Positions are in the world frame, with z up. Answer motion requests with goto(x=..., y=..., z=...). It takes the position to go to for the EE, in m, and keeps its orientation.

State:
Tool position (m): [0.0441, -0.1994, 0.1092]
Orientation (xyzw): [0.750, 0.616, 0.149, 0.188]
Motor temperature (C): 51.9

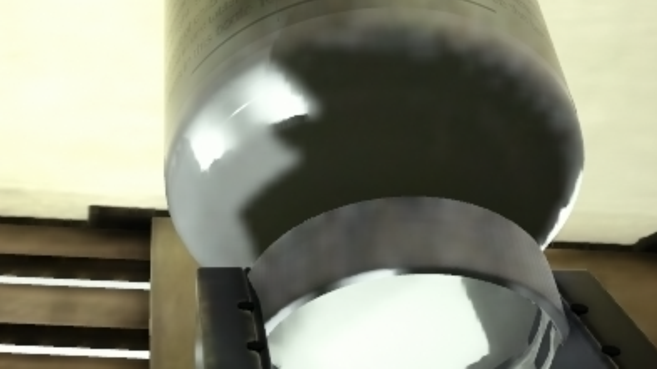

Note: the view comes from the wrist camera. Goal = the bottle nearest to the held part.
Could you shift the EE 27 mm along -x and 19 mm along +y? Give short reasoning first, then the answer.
Now at [0.0441, -0.1994, 0.1092]
Move by [-0.0270, 0.0190, 0.0000]
x: 0.0441 - 0.0270 = 0.0171
y: -0.1994 + 0.0190 = -0.1804
z: 0.1092 + 0.0000 = 0.1092
So: goto(x=0.0171, y=-0.1804, z=0.1092)
